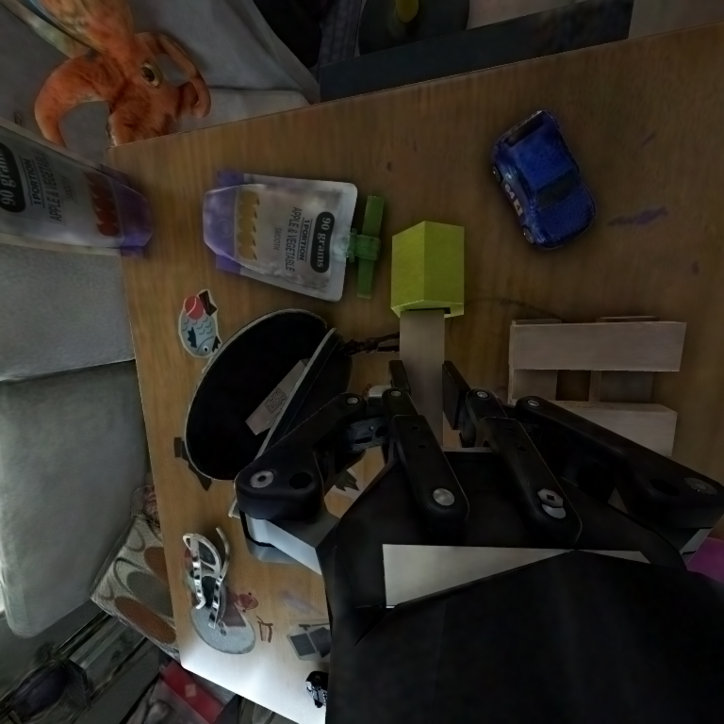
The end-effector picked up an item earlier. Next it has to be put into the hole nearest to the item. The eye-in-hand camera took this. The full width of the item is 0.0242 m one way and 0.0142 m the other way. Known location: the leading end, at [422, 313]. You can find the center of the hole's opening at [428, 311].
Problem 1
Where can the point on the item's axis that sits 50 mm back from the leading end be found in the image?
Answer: [421, 399]
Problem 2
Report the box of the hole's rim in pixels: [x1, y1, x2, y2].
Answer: [404, 307, 450, 315]
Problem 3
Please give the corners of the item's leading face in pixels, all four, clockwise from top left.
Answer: [400, 311], [444, 309], [444, 314], [403, 316]
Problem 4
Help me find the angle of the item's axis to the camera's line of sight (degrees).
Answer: 77.1°
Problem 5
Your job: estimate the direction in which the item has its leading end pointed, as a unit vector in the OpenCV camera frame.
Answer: [0.02, -1.00, 0.06]
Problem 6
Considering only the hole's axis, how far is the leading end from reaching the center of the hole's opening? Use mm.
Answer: 1.4 mm
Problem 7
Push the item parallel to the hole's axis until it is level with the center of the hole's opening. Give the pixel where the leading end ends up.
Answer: [422, 310]
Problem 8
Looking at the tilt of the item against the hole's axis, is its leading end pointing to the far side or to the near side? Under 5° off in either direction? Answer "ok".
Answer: ok
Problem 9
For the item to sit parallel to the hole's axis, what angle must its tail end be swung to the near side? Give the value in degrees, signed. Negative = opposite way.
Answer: 1.4
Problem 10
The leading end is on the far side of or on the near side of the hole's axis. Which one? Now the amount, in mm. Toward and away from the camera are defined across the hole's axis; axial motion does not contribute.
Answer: Can't tell exactly from this view: somewhere between 8.0 mm to the near side and 2.0 mm to the far side. A closer look or another angle would help.
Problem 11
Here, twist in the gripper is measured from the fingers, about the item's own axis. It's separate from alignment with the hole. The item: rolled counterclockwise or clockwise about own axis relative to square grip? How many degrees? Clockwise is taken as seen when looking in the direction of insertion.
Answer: Counterclockwise, 16.3°
